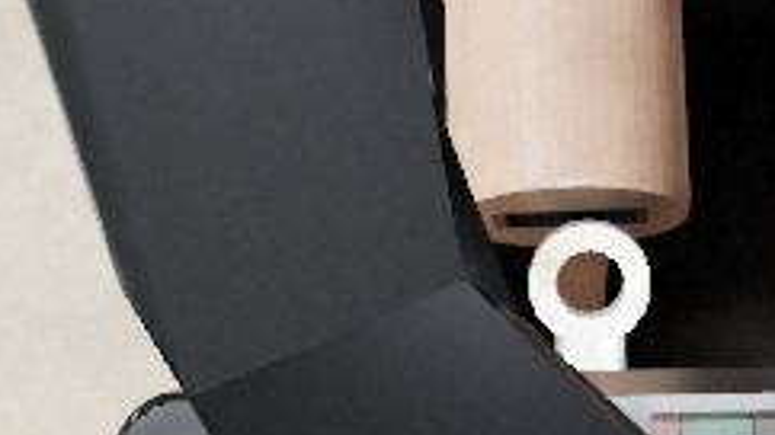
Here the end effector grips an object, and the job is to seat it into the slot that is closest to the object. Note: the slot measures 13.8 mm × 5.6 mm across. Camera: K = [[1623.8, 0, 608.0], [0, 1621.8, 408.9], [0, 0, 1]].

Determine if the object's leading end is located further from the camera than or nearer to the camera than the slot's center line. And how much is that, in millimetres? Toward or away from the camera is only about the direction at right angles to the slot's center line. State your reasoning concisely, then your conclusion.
Leading end at (588, 221), slot at (570, 218)
Gap along the axis ≈ 1.7 mm
Pushed straight in, it lands at (587, 205)
Its miss has a component of 12.8 px nearer to the camera
Scale that way ≈ 2.48 px/mm
Offset = 12.8 / 2.48 = 5.2 mm
Answer: 5.2 mm nearer

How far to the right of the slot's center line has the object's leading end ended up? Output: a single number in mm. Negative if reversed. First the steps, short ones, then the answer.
Leading end at (588, 221), slot at (570, 218)
Gap along the axis ≈ 1.7 mm
Pushed straight in, it lands at (587, 205)
Its miss has a component of 17.7 px to the right
Scale that way ≈ 9.69 px/mm
Offset = 17.7 / 9.69 = 1.8 mm
Answer: 1.8

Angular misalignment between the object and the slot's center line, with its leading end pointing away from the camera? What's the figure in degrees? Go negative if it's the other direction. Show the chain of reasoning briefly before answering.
If it were straight, the object would be seen about 76° from end-on
It's seen about 97° from end-on
Its back end leans 97 - 76 = 21° further from the camera, so its leading end points nearer to the camera
Answer: -21

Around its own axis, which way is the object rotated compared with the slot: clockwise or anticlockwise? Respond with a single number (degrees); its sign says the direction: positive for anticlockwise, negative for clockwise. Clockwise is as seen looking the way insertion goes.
-2

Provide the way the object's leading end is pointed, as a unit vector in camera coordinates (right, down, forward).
[-0.02, -0.97, -0.24]

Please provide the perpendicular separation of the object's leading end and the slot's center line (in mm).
5.5
